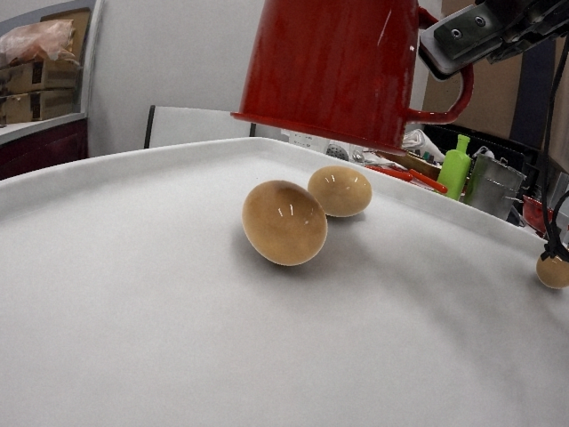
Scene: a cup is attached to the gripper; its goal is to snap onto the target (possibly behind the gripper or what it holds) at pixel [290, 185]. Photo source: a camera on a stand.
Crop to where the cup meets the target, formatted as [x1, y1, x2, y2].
[140, 0, 430, 290]
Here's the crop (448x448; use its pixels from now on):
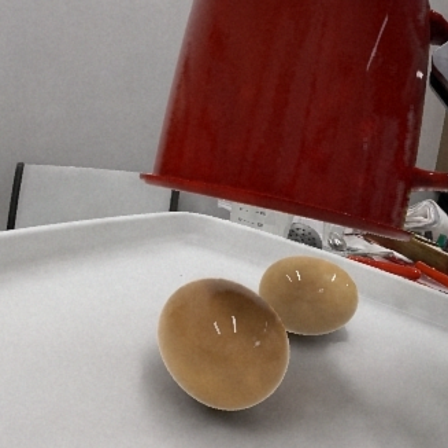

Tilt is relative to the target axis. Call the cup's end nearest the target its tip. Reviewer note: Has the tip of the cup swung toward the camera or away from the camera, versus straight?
The tip has swung 3° toward the camera.

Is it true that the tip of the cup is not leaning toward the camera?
No

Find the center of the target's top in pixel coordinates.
x=232, y=286

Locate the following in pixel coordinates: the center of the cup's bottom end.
x=278, y=208

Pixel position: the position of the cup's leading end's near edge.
x=284, y=216

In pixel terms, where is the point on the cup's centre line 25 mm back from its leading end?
x=292, y=136

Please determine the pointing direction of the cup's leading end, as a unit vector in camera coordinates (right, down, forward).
[-0.18, 0.92, 0.35]

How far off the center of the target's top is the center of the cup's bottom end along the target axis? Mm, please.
29.9 mm

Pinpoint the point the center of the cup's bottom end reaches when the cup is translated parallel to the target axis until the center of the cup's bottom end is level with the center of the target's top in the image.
x=260, y=291

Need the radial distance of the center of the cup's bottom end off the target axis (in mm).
9.9
